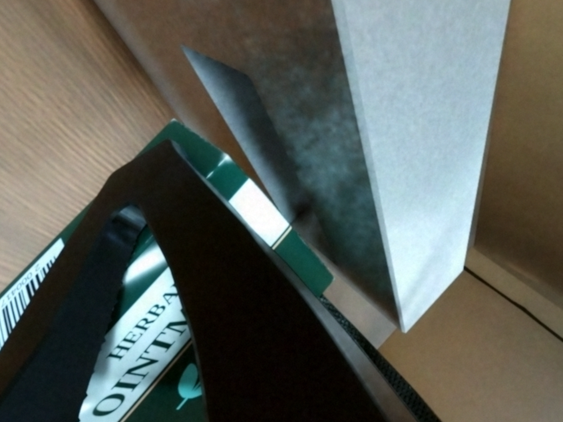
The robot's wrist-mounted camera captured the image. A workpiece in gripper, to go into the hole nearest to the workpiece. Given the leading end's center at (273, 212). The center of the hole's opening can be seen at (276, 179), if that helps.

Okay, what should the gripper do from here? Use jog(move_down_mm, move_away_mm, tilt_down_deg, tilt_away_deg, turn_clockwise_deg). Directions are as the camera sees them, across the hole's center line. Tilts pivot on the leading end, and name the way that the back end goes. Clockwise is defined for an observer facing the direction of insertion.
jog(-5.8, -2.5, -7, -3, 0)
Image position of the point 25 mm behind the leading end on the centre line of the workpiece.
(208, 286)
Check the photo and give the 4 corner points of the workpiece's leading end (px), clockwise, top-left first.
(172, 115), (230, 153), (338, 276), (293, 241)
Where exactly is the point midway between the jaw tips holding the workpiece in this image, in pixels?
(227, 241)
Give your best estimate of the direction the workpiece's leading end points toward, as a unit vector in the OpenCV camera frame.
[0.65, -0.75, 0.13]
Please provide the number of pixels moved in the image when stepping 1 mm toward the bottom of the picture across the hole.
3.9
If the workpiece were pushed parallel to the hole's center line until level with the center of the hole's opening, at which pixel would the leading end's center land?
(289, 197)
